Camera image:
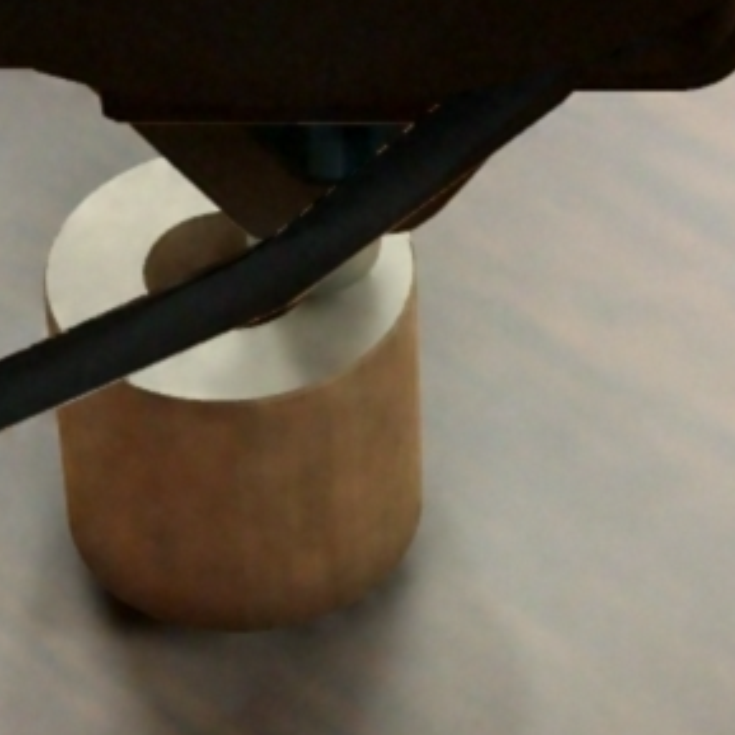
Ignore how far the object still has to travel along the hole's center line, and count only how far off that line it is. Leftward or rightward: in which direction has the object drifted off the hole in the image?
Rightward

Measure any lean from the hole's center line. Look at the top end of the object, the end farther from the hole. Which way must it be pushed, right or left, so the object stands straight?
Left

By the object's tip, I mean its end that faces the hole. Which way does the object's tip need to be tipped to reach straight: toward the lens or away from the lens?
Toward the lens, by 14°.

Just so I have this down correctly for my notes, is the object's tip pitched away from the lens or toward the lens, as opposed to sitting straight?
Away

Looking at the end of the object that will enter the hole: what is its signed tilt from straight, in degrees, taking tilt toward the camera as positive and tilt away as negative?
-14°
